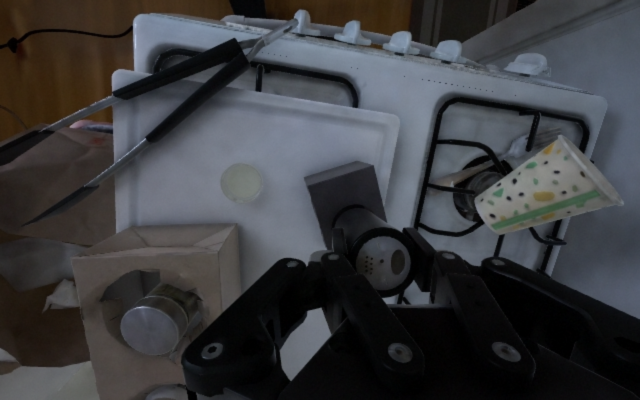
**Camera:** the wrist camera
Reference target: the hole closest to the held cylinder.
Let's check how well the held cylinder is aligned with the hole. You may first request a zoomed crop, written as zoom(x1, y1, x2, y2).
zoom(280, 160, 470, 350)
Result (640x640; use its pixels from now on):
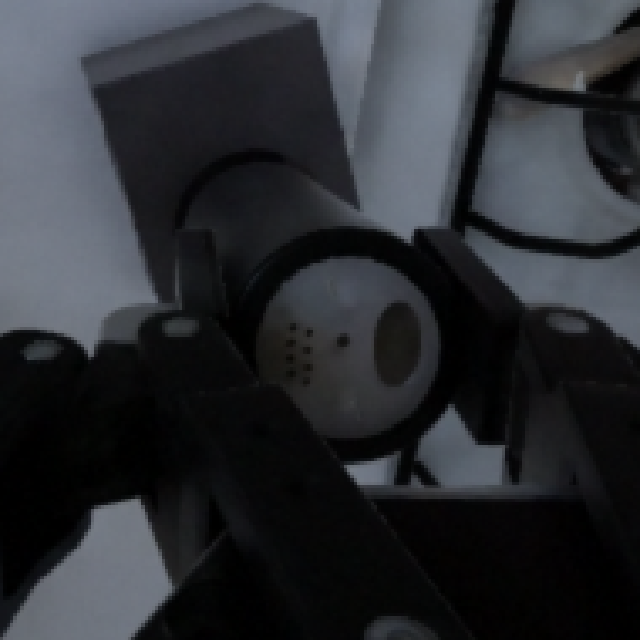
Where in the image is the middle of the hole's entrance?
(252, 227)
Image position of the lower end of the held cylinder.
(260, 239)
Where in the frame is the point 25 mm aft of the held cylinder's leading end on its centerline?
(275, 260)
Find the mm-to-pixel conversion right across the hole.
3.5
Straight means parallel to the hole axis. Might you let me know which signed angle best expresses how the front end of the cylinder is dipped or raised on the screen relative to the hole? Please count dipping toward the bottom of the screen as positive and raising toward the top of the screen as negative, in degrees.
+9°
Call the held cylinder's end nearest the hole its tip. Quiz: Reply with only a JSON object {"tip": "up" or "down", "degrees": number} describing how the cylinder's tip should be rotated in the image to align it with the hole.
{"tip": "up", "degrees": 9}
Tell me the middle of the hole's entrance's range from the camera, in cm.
24.3 cm
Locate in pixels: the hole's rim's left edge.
(173, 230)
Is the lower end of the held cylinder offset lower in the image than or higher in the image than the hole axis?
higher
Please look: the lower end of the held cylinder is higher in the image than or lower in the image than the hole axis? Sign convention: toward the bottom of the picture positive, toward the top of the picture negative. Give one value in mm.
-1.5
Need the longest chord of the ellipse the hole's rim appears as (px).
160 px
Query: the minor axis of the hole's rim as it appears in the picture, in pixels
147 px
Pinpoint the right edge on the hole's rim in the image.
(329, 224)
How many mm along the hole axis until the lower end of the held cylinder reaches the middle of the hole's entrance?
14.2 mm
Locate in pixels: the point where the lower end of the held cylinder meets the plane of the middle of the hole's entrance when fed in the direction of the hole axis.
(247, 222)
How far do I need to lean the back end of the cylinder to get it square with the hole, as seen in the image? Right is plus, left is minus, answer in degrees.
7°
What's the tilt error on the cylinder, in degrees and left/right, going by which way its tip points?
7° right
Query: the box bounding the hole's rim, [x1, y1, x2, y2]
[173, 149, 329, 302]
